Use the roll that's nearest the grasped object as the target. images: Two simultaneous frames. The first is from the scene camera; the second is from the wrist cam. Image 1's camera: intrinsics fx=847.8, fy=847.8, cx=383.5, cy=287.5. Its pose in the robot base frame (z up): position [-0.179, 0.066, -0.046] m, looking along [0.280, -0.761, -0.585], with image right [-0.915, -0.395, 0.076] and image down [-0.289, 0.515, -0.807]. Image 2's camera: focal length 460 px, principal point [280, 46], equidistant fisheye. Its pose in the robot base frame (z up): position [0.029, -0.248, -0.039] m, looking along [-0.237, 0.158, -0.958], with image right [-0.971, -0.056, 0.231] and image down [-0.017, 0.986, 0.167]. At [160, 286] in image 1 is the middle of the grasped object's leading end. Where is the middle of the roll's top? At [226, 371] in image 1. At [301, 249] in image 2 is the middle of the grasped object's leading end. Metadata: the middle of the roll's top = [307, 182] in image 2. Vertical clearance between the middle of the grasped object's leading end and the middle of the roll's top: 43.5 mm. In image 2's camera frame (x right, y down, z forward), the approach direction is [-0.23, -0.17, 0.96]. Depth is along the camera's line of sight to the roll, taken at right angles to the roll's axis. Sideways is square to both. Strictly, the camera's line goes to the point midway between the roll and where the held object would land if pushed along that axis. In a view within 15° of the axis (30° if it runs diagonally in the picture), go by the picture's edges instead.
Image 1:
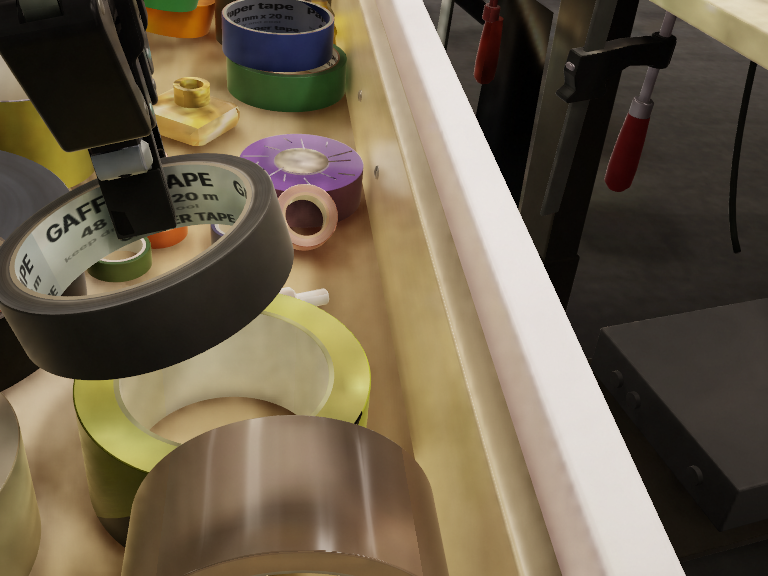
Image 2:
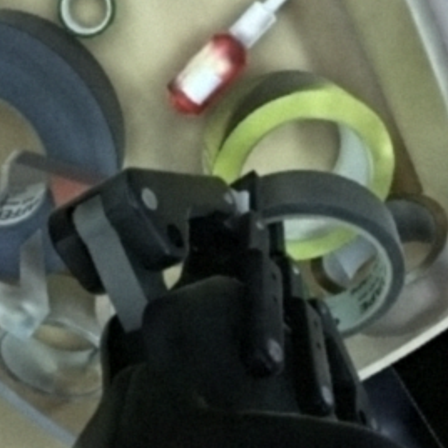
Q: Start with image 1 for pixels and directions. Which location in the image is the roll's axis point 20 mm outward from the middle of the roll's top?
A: [224, 329]
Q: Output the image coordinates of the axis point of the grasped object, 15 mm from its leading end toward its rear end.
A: [143, 249]
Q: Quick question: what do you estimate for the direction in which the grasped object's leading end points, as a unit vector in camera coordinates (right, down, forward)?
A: [0.21, 0.80, 0.57]
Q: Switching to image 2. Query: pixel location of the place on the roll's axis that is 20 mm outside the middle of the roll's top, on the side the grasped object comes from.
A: [318, 199]
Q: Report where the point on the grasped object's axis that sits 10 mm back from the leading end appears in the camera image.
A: [301, 263]
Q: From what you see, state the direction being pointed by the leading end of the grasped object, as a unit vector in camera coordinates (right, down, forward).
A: [0.04, -0.26, 0.96]
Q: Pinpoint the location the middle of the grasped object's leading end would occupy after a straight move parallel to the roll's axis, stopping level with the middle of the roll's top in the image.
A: [280, 207]
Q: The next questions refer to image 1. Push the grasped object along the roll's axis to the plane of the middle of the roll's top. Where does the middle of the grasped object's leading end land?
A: [169, 382]
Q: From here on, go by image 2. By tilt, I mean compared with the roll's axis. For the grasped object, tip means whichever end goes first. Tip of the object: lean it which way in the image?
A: Left
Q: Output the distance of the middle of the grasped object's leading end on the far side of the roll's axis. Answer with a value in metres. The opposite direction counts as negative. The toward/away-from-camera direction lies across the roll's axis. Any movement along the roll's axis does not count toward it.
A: 0.0058
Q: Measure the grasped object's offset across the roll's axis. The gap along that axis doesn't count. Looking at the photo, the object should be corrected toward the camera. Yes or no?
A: Yes
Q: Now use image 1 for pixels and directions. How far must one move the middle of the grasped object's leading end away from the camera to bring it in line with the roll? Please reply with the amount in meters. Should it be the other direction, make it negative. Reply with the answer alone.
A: 0.0033
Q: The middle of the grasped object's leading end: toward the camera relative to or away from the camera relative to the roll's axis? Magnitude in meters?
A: Toward, 0.0033 m
